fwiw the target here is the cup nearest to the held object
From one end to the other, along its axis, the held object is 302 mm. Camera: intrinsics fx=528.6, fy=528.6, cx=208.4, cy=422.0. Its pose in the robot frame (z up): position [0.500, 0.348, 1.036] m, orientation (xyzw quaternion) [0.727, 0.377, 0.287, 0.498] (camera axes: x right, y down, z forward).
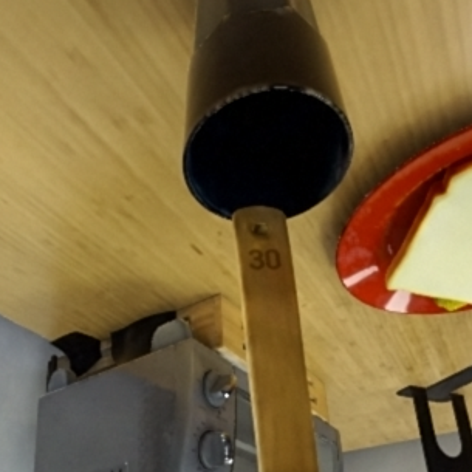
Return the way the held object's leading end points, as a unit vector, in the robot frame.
[0.11, -0.07, -0.99]
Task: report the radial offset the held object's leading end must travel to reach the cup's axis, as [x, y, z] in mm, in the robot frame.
[-6.0, 10.1, 0.0]
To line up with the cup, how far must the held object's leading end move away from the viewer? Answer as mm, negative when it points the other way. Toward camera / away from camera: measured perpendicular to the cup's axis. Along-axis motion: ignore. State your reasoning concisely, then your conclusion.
Leading end at (256, 212), cup at (267, 165)
Gap along the axis ≈ 16.6 mm
Pushed straight in, it lands at (254, 184)
Its miss has a component of 15.9 px away from the viewer
Scale that way ≈ 1.66 px/mm
Offset = 15.9 / 1.66 = 9.6 mm
Answer: -9.6
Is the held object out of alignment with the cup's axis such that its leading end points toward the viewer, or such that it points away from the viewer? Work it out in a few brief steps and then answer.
Leading end at (256, 212)
50 mm back along its center line: (266, 296)
If it were straight, that would be at (265, 306)
The difference has a component of 8.4 px toward the viewer
At about 1.29 px/mm, that's 8.4 / 1.29 = 6.5 mm
Its back end leans asin(6.5 / 50) = 7° that way, so its leading end points away from the viewer
Answer: Away
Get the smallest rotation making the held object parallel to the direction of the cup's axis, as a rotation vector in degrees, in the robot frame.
[4, 6, 0]
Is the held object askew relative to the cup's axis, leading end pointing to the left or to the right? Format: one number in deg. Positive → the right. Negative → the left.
-1
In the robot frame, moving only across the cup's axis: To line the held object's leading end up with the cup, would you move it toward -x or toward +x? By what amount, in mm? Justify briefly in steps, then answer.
Move to the right ≈ 6.7 mm, along [0.41, 0.91, 0.00]
Move away from the viewer ≈ -9.6 mm, along [0.91, -0.41, 0.00]
x: 6.7 × 0.41 + -9.6 × 0.91 = -6.0 mm
Answer: -x, 6.0 mm
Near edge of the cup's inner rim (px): (261, 92)
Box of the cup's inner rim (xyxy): [186, 90, 349, 222]
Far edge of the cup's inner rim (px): (271, 221)
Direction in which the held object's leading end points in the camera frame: [-0.04, -0.89, 0.46]
